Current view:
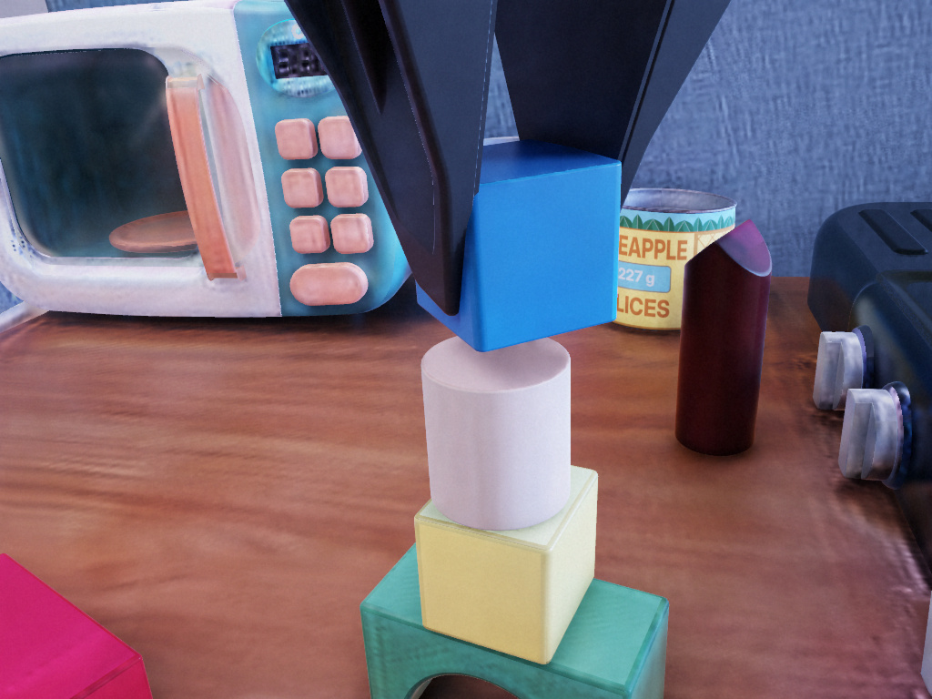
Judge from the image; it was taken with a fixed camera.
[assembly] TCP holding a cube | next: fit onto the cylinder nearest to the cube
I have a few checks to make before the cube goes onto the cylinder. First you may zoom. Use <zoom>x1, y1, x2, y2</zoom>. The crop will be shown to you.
<zoom>260, 110, 640, 490</zoom>
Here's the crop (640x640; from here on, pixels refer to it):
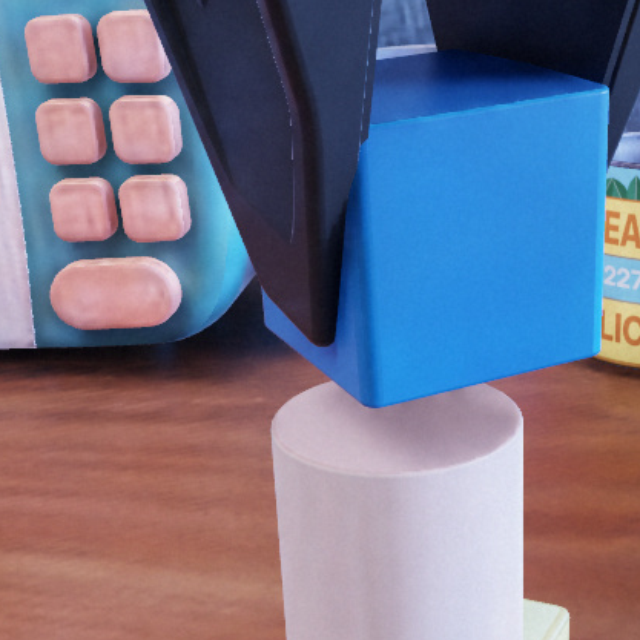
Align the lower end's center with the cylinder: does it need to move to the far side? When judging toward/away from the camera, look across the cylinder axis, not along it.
No
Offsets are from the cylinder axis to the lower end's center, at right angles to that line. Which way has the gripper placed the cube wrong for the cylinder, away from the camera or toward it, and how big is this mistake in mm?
Away from the camera, 3.3 mm.
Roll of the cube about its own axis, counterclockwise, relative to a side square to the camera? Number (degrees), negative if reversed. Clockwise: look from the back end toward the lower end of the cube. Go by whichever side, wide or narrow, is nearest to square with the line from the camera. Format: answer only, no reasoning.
27.4
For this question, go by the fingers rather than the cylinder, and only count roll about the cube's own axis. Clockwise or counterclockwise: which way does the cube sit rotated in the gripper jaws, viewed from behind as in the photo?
Clockwise
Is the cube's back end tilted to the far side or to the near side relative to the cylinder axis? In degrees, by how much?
0.8° to the near side
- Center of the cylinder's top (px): (396, 417)
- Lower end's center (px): (427, 339)
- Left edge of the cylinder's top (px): (269, 421)
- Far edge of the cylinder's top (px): (395, 369)
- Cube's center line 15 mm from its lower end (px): (423, 210)
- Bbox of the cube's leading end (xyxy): [260, 279, 608, 412]
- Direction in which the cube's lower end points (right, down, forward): [0.05, 0.91, 0.41]
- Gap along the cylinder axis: 8.1 mm
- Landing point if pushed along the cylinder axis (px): (429, 404)
